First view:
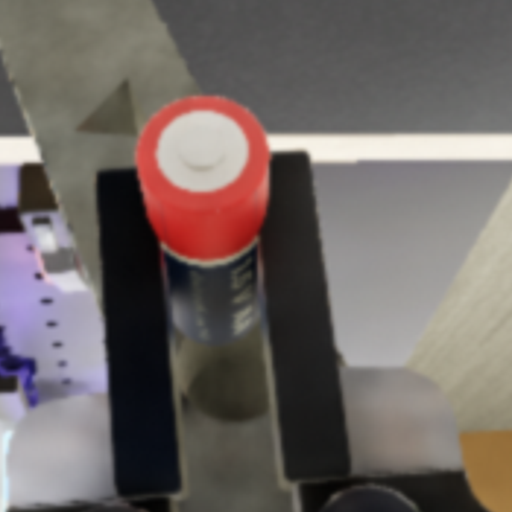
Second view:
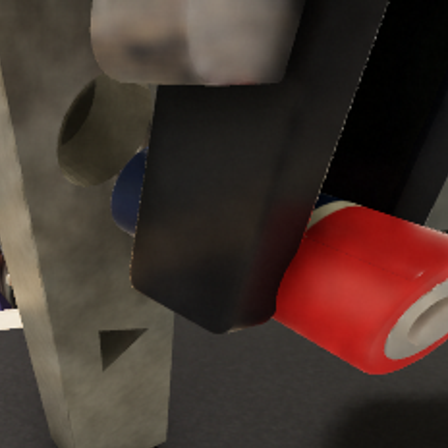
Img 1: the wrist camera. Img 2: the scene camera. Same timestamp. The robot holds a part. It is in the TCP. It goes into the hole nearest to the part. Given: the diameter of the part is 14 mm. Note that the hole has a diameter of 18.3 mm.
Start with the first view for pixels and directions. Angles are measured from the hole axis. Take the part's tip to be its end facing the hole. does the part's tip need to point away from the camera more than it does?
no

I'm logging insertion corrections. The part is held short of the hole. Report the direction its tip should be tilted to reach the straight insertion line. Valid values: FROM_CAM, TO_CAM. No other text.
TO_CAM

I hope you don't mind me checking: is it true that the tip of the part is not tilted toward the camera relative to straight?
Yes

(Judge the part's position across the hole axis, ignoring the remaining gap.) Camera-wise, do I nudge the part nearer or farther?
nearer

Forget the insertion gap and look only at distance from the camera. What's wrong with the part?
Too far from the camera.

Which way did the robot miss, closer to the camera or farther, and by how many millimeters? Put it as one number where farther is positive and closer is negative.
+5 mm

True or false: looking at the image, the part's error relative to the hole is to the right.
False

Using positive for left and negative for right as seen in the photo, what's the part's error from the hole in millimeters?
+2 mm

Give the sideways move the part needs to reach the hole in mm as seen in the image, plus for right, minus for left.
+2 mm
